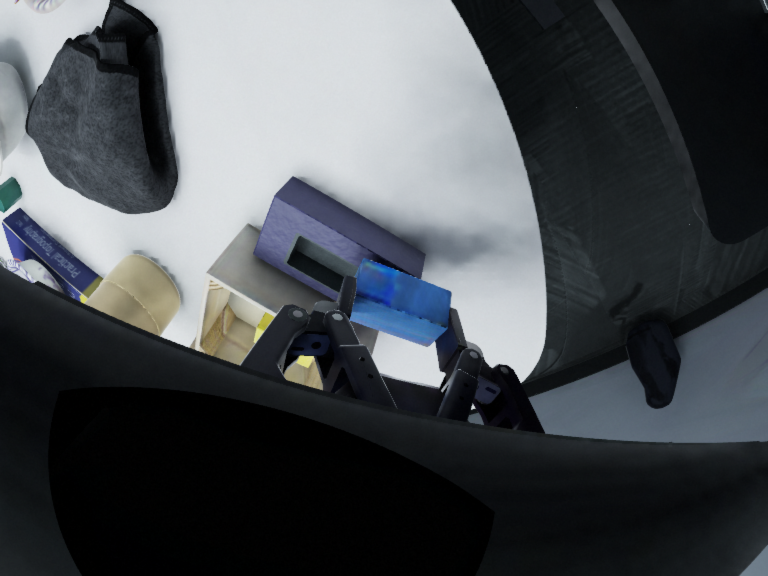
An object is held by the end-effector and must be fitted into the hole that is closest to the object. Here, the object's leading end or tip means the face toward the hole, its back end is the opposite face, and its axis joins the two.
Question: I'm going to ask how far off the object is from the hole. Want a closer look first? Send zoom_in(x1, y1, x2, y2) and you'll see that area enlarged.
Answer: zoom_in(140, 100, 550, 510)
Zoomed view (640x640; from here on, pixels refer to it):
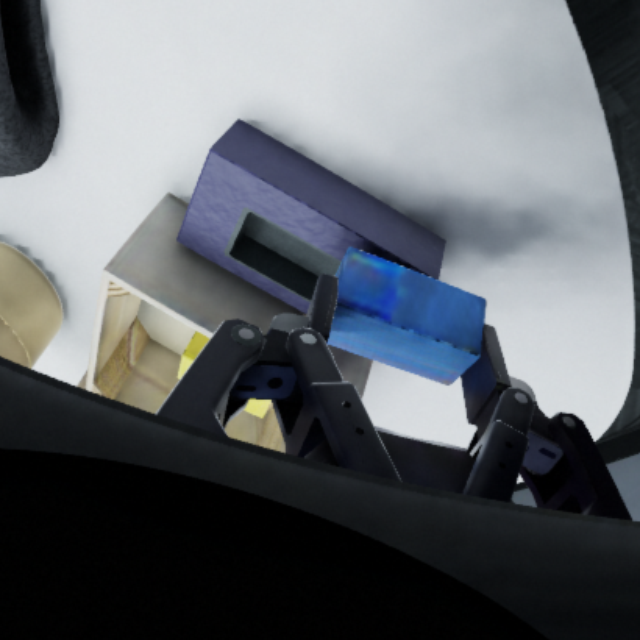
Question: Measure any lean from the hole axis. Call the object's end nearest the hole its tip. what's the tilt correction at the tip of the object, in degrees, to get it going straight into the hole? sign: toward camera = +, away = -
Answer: -8°
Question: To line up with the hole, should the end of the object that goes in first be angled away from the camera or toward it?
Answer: away
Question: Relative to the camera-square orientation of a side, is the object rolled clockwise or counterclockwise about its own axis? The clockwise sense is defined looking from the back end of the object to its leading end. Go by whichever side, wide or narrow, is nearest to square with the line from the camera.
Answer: Clockwise
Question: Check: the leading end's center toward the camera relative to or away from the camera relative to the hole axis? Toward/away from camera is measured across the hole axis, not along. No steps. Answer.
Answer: Toward
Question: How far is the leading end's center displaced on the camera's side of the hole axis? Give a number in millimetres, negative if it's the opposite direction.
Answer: +17
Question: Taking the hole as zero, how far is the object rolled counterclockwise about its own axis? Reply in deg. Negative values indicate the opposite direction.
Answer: +9
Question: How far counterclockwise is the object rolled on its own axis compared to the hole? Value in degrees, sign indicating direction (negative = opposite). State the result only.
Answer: +9
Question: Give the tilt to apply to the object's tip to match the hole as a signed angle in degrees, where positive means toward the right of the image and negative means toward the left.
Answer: +3°
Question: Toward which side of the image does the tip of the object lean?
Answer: Left
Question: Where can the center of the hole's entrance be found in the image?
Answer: (297, 267)
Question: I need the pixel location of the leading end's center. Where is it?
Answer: (407, 291)
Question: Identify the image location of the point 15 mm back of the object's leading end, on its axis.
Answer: (401, 321)
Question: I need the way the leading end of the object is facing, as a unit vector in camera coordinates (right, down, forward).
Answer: [0.19, -0.78, 0.60]
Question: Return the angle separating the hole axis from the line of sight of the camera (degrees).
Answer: 45
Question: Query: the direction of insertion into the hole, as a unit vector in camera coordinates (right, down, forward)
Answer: [0.20, -0.67, 0.71]
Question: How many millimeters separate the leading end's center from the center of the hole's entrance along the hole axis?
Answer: 8 mm
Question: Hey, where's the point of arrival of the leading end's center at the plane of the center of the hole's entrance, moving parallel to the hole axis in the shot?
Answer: (410, 279)
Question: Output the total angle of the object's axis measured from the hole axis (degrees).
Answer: 9
